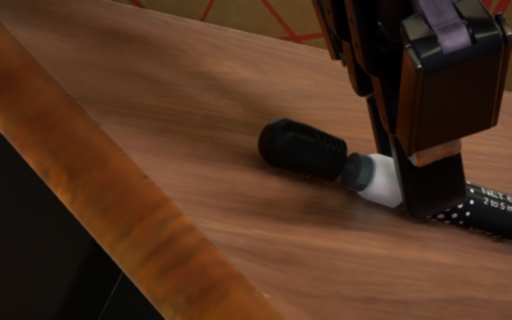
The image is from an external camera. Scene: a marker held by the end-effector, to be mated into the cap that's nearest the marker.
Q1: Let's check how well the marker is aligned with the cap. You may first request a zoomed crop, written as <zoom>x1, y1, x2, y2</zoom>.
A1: <zoom>290, 110, 410, 230</zoom>
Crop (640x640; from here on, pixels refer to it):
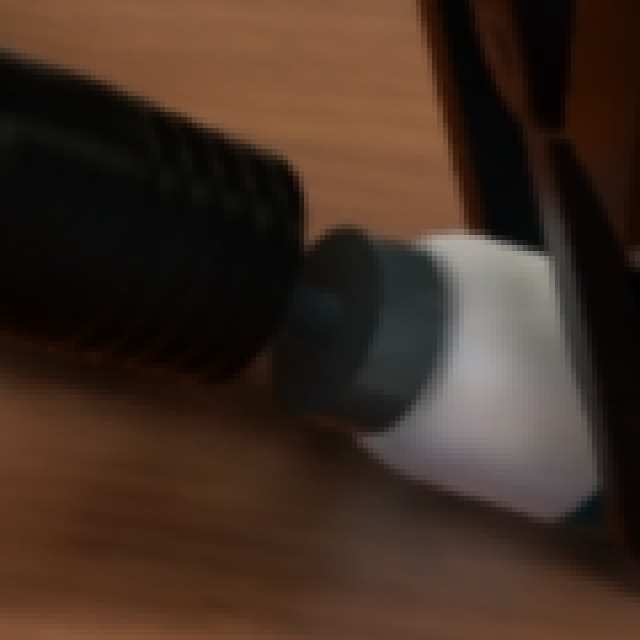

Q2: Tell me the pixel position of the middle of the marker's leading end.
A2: x=277, y=307

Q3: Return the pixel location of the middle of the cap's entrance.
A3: x=237, y=269

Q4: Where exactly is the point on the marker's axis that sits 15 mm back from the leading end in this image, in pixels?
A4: x=468, y=365

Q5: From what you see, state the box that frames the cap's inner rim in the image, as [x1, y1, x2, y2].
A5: [174, 163, 301, 375]

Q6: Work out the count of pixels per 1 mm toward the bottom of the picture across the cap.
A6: 15.7

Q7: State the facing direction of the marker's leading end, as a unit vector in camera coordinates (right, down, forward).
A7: [-0.84, -0.25, -0.48]

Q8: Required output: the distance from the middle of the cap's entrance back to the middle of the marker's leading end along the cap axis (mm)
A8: 4.3

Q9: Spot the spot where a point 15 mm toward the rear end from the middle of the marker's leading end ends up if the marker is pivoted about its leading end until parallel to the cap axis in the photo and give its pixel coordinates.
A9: x=467, y=368

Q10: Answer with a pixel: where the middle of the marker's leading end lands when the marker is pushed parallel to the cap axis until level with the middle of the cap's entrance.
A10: x=222, y=289

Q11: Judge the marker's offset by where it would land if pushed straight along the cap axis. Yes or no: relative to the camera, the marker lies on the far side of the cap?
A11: Yes

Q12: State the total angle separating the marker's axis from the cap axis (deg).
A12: 1
